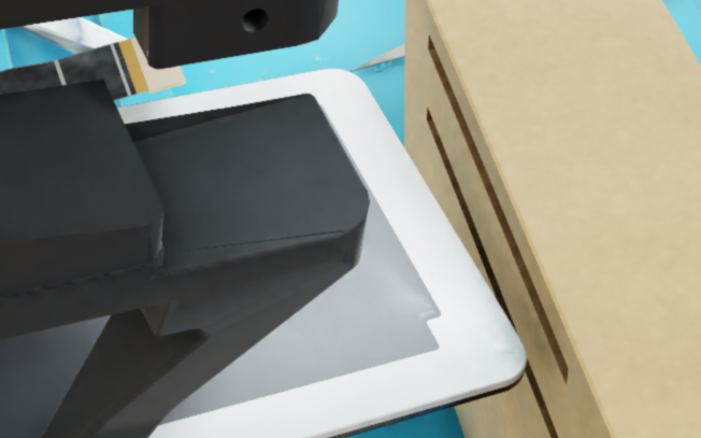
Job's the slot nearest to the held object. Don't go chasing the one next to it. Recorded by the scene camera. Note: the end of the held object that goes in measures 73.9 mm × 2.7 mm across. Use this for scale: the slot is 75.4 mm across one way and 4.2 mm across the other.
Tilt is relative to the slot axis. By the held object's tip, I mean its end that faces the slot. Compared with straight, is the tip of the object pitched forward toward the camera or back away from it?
The tip is pitched back away from the camera.

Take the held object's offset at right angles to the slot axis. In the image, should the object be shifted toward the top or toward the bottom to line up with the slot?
Toward the top

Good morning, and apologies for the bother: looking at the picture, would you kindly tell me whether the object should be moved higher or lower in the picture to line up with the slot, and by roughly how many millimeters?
Higher, by 1.0 mm

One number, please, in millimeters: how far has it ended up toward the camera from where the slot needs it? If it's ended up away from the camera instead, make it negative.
-5.2 mm

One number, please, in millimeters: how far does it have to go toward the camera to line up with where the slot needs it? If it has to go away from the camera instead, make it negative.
+5.2 mm
